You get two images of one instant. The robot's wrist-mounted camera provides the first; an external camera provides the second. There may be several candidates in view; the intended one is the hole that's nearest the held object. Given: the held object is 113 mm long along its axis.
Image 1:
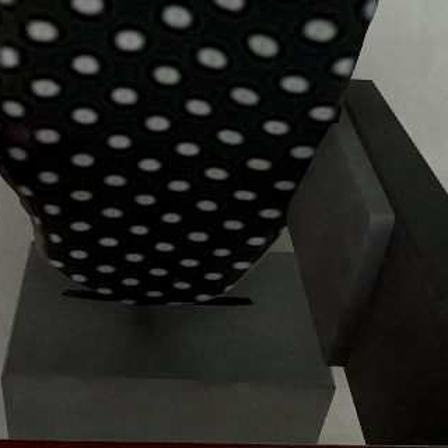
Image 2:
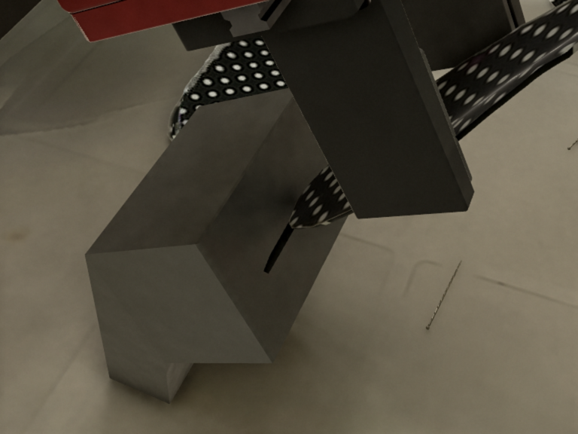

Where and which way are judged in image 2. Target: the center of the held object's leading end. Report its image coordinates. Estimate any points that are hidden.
(297, 205)

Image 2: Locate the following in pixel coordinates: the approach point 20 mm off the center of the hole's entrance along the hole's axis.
(353, 212)

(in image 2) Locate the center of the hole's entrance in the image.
(295, 218)

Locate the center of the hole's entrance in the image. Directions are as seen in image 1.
(158, 298)

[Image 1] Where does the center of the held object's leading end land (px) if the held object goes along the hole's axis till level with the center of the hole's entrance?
(147, 305)

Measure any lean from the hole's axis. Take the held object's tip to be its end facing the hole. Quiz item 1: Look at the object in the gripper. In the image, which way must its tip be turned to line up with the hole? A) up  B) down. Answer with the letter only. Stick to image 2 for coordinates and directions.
A

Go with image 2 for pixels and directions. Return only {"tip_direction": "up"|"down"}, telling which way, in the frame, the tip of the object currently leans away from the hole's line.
{"tip_direction": "down"}

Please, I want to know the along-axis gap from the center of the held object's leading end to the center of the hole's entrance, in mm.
0.7 mm

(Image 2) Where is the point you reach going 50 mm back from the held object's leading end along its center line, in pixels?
(413, 131)

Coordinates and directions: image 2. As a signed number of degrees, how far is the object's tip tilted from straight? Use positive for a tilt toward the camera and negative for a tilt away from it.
-14°

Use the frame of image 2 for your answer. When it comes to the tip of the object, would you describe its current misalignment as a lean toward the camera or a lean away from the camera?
Away

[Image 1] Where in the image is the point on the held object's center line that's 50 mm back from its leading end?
(155, 193)

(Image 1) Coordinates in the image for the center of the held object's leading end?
(147, 303)

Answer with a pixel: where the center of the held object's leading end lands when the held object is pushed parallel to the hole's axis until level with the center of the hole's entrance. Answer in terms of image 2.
(295, 205)
